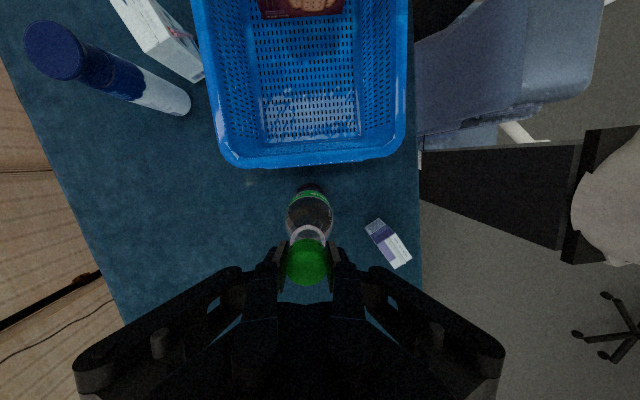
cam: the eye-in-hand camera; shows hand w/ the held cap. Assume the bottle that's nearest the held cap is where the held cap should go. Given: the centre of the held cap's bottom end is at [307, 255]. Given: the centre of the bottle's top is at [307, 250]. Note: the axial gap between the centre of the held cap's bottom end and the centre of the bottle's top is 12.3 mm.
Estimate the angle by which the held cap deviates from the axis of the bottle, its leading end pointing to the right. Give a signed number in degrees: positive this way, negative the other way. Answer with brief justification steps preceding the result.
Leading end at [307, 255]
10 mm back along its center line: [306, 263]
If it were straight, that would be at [306, 262]
The difference has a component of 0.2 px to the right
At about 1.37 px/mm, that's 0.2 / 1.37 = 0.1 mm
Its back end leans asin(0.1 / 10) = 1° that way, so its leading end points to the left
So: -1

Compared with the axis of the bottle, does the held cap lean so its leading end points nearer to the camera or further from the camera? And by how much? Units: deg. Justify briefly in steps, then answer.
If it were straight, the held cap would be seen about 29° from end-on
It's seen about 34° from end-on
Its back end leans 34 - 29 = 5° further from the camera, so its leading end points nearer to the camera
So: Nearer, 5 degrees

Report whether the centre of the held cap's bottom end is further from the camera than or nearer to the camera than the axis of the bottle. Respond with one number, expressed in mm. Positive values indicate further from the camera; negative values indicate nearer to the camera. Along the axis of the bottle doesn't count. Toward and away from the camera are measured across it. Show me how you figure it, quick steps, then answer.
Leading end at [307, 255], bottle at [307, 250]
Gap along the axis ≈ 12.3 mm
Pushed straight on, it lands at [307, 248]
Its miss has a component of 2.6 px nearer to the camera
Scale that way ≈ 1.08 px/mm
Offset = 2.6 / 1.08 = 2.4 mm
So: -2.4

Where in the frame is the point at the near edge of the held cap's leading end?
[308, 238]

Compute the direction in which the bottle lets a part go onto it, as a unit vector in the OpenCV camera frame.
[-0.04, -0.22, 0.97]

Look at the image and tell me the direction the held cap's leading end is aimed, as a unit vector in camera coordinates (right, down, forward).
[-0.05, -0.30, 0.95]

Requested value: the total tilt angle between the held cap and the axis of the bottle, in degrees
5 degrees
